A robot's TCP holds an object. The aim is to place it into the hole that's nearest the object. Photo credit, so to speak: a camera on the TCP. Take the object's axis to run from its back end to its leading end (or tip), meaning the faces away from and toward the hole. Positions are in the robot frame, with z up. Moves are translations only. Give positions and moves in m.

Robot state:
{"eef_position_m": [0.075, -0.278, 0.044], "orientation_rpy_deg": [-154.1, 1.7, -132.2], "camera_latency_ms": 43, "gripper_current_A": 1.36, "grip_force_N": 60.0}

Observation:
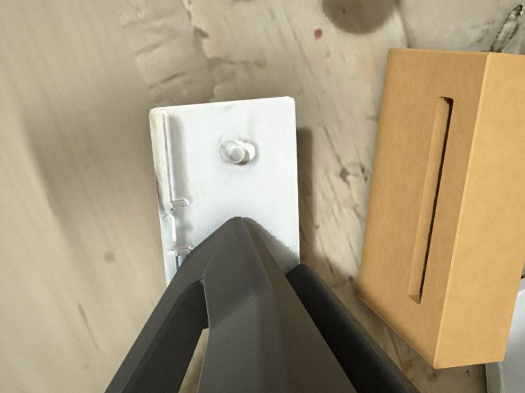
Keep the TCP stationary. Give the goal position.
[0.075, -0.278, 0.044]
